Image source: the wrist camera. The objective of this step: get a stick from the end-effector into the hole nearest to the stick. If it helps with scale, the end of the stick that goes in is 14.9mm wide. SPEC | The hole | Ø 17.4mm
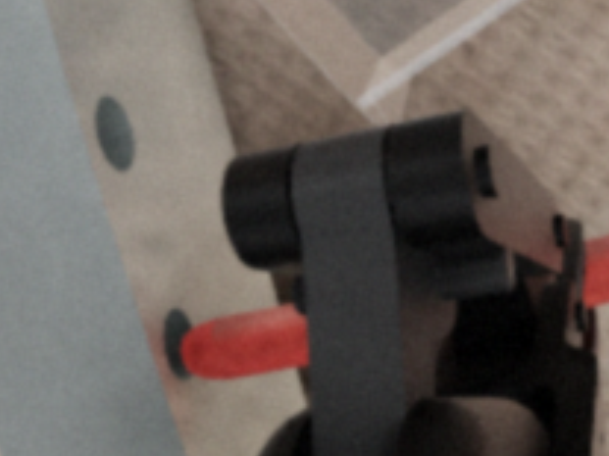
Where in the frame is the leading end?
(189, 354)
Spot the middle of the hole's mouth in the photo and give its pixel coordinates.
(180, 344)
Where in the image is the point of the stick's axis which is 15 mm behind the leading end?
(248, 344)
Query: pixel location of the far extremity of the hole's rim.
(196, 342)
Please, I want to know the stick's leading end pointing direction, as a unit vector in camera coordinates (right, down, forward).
[-0.91, 0.23, 0.35]
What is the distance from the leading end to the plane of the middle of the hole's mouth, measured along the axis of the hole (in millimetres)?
1.1
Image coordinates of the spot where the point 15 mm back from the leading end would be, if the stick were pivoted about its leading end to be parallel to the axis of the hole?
(248, 345)
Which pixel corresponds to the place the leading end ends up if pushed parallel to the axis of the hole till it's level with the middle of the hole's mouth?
(184, 354)
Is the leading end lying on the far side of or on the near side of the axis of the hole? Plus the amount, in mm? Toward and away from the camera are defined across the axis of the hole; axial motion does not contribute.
1.5 mm to the far side
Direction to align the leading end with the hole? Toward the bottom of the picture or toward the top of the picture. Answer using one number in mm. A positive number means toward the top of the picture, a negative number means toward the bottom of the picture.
2.5
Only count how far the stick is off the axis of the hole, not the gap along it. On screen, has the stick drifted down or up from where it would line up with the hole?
Down
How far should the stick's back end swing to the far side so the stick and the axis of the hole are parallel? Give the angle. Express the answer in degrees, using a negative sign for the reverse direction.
-1
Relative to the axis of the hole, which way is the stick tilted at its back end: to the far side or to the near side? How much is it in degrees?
1° to the far side
